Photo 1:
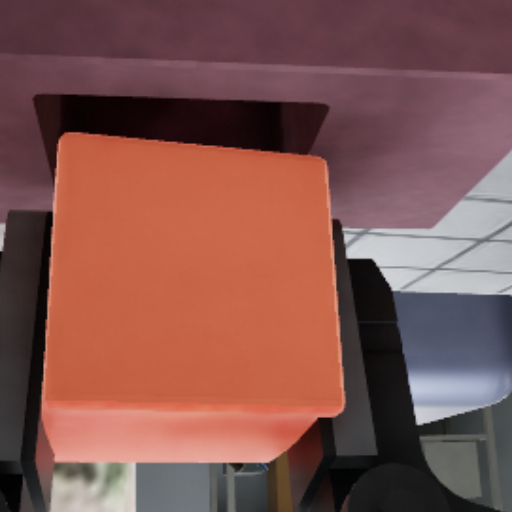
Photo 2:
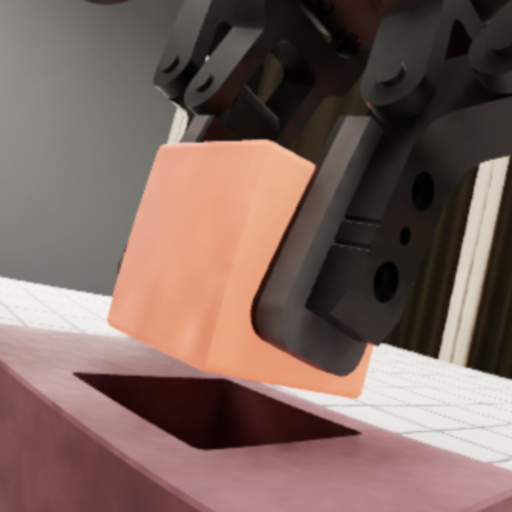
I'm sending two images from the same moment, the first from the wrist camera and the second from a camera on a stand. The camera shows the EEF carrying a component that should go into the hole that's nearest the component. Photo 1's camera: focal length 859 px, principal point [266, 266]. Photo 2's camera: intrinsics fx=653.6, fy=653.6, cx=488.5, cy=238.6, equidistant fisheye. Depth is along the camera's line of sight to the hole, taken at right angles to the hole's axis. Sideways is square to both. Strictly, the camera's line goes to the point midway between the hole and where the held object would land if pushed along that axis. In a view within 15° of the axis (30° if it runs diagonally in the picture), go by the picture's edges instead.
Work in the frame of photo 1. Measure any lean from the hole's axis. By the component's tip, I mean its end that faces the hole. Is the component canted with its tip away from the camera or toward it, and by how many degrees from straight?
Tip away from the camera, 6°
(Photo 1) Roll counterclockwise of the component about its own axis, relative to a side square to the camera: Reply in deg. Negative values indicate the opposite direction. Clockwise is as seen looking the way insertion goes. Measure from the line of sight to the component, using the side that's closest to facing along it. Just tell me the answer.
-9
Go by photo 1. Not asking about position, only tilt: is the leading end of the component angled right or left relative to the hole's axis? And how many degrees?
0°
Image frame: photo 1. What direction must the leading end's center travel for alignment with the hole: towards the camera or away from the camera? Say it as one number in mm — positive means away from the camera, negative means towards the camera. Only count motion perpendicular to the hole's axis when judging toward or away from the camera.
+1.9
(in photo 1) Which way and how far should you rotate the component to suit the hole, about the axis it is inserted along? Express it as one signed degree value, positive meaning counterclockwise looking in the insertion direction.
+7°
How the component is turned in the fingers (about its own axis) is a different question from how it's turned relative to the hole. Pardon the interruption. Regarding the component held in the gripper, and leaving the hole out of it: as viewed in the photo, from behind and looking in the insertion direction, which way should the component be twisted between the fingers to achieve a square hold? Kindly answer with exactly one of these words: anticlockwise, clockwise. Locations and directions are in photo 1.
anticlockwise
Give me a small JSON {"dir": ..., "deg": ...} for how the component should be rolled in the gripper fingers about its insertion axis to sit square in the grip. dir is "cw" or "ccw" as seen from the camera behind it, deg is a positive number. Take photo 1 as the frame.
{"dir": "ccw", "deg": 6}
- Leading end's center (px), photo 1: [177, 202]
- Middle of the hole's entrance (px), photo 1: [178, 158]
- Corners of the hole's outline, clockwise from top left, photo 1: [31, 93], [332, 103], [284, 205], [58, 202]
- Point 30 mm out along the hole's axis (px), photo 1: [180, 354]
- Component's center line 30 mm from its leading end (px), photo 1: [177, 402]
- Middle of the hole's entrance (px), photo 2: [215, 406]
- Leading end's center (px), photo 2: [228, 364]
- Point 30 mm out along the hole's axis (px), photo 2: [246, 239]
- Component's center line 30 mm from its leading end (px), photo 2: [273, 203]
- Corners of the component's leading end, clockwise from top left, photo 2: [102, 323], [247, 359], [363, 401], [200, 371]
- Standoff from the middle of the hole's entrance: 7.8 mm
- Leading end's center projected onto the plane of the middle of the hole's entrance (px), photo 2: [221, 405]
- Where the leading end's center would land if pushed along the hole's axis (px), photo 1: [177, 153]
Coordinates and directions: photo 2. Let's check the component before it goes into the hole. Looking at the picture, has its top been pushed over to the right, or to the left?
Right
